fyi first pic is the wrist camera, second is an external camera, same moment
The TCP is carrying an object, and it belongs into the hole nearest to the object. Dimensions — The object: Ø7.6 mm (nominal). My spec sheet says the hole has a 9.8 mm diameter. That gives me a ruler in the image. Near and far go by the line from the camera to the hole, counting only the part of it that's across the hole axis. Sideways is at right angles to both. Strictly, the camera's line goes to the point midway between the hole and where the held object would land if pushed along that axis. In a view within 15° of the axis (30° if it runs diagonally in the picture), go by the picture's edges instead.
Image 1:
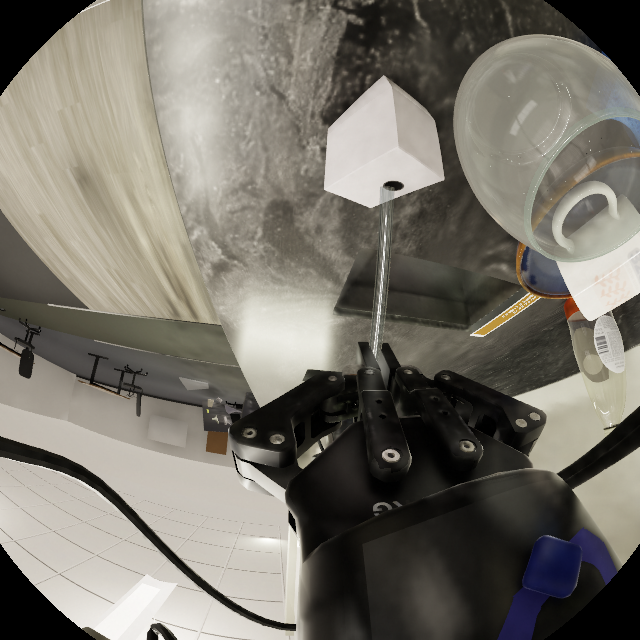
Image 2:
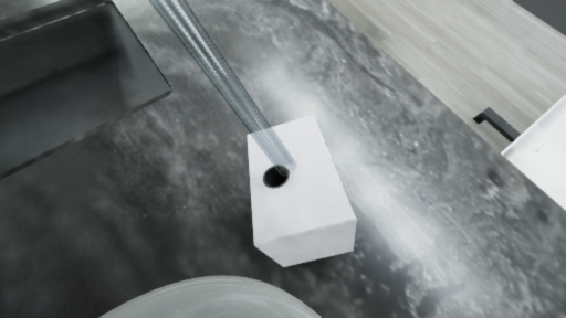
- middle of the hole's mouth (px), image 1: [393, 185]
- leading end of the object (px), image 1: [387, 187]
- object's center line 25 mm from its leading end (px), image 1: [385, 234]
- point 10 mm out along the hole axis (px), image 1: [394, 202]
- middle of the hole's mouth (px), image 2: [275, 176]
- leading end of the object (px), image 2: [288, 169]
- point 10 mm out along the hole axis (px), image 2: [268, 162]
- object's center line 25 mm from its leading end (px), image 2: [252, 118]
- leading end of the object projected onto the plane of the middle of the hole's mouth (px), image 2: [290, 174]
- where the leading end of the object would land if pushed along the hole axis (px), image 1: [387, 180]

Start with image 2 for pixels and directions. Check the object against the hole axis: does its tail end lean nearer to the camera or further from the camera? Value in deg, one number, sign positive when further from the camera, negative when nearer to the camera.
+21

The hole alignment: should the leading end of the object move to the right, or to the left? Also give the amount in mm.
5.9 mm left

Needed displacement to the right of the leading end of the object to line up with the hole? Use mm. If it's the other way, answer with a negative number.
-5.9

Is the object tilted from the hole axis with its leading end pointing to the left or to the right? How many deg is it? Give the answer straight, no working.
10° right

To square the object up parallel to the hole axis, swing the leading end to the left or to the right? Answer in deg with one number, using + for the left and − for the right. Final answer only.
+10

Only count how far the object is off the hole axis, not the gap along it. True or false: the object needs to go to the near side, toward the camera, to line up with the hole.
False

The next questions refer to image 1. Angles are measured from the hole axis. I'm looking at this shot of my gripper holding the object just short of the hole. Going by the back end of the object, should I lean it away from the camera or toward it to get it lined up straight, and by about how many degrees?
Toward the camera, 23°
